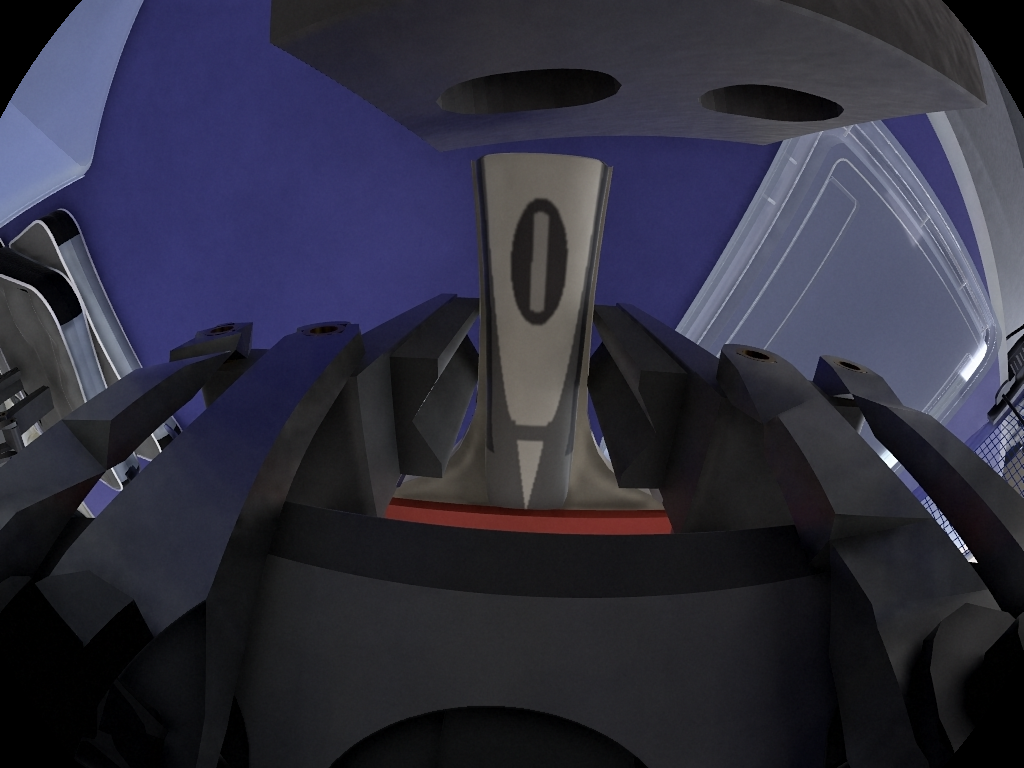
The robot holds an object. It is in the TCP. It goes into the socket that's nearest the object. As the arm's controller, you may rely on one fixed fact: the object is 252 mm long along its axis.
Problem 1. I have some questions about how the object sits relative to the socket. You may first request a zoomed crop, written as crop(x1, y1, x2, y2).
crop(240, 0, 830, 590)
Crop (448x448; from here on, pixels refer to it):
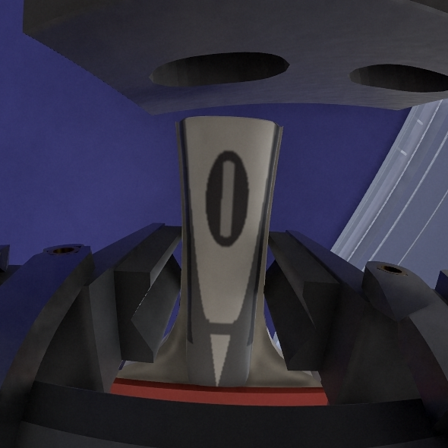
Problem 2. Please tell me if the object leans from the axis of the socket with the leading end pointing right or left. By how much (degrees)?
8° right
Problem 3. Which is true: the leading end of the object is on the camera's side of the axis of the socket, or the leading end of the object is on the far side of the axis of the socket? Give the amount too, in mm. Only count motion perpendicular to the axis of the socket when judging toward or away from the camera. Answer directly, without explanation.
15.8 mm to the far side
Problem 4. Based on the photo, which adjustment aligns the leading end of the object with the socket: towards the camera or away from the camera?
towards
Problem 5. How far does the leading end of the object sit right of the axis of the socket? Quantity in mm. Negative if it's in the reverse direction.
1.1
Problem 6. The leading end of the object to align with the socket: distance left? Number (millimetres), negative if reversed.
1.1
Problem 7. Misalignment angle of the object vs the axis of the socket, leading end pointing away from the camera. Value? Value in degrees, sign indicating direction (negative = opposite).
2
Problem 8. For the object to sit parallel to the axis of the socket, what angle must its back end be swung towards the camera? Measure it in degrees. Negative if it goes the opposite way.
-2
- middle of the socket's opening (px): [219, 70]
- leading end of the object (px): [229, 123]
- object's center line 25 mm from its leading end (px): [226, 195]
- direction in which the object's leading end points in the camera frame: [0.03, -0.93, -0.36]
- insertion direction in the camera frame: [-0.11, -0.92, -0.38]
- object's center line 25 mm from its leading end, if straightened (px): [236, 195]
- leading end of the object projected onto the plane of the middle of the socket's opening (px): [224, 84]
